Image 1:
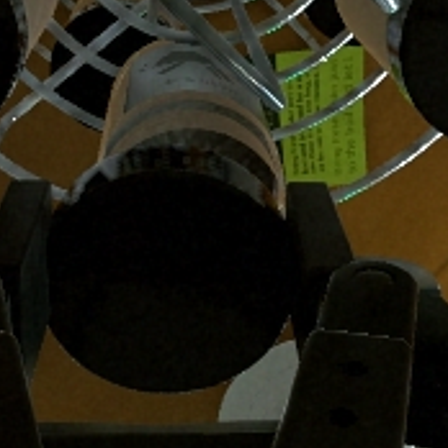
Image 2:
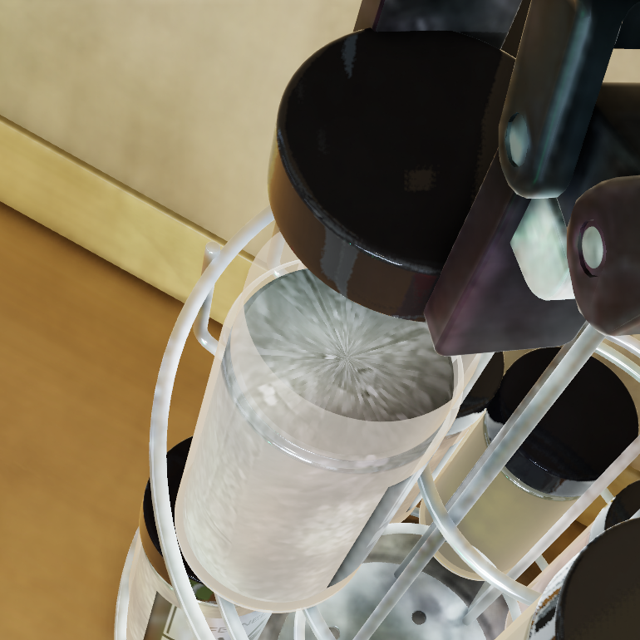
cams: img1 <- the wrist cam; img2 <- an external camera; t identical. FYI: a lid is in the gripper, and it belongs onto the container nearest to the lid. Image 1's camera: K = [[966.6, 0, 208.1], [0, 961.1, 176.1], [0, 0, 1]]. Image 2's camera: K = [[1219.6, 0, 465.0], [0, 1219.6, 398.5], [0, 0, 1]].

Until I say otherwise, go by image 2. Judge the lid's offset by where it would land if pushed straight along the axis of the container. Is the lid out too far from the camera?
Yes
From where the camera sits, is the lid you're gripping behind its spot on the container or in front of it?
Behind
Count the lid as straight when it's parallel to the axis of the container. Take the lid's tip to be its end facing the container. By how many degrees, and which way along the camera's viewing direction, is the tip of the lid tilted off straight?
2° away from the camera
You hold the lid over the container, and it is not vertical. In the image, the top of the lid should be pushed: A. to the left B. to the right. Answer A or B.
B
